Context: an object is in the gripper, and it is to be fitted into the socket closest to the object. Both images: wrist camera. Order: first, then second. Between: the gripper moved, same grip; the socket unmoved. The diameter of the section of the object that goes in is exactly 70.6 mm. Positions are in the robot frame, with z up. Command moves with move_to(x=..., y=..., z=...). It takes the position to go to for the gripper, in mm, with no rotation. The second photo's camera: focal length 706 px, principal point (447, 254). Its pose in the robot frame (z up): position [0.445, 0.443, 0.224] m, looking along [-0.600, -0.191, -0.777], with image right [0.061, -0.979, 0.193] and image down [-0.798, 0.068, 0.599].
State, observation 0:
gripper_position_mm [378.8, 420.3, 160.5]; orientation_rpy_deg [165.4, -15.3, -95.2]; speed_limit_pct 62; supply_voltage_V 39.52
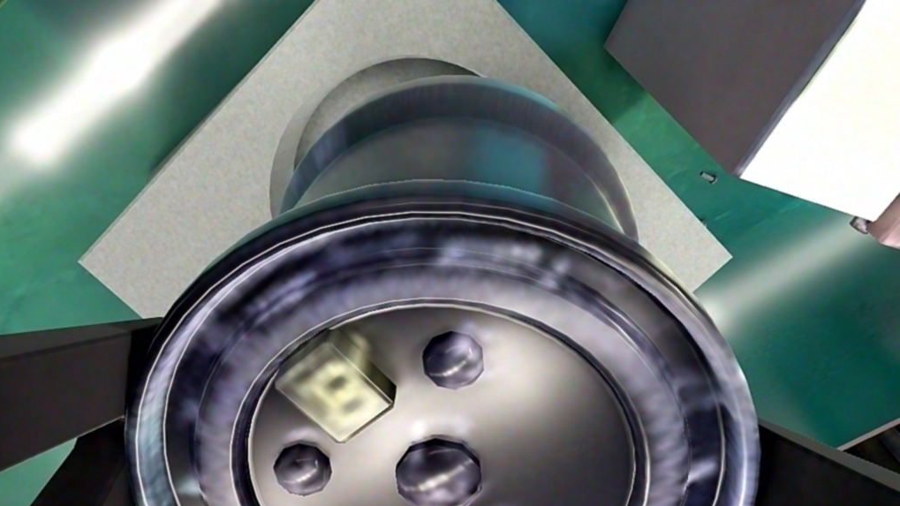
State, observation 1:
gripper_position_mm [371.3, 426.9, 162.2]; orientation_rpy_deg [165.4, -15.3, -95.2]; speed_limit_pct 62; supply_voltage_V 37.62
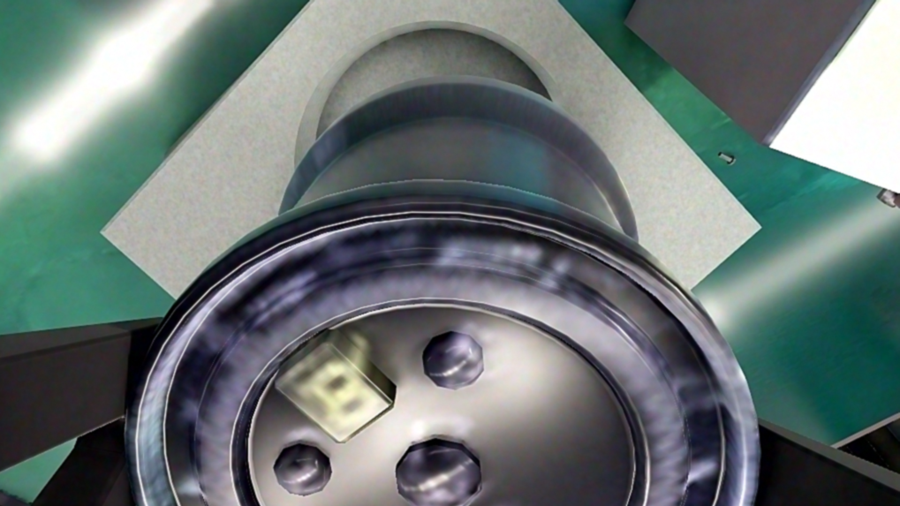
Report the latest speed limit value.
62%

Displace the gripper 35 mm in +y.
move_to(x=371.3, y=461.9, z=162.2)

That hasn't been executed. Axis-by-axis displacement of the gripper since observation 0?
[-7.5, 6.6, 1.7]
